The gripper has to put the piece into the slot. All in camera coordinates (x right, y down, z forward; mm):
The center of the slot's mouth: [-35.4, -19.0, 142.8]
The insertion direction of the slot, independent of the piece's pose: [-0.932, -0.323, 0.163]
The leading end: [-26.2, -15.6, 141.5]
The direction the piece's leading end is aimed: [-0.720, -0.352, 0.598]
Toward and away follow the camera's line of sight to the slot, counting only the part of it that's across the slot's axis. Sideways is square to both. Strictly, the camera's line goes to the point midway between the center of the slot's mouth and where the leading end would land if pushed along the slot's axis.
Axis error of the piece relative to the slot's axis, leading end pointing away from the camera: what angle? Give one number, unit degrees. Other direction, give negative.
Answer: +28
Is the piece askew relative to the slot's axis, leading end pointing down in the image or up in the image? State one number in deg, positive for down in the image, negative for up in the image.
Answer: -4
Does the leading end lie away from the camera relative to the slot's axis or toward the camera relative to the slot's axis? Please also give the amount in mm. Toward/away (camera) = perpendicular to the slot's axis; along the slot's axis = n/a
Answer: 0 mm
